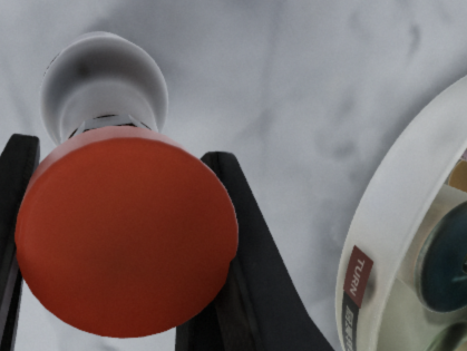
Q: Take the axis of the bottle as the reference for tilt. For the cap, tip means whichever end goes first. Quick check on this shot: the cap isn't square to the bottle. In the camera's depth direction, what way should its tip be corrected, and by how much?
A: Toward the camera, 3°
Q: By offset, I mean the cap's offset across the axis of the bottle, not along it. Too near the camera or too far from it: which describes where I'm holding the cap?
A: Too near the camera.
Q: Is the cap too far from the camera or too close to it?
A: Too close to the camera, by 2.6 mm.
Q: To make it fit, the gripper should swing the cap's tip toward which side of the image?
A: Right
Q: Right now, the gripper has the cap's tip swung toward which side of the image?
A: Left
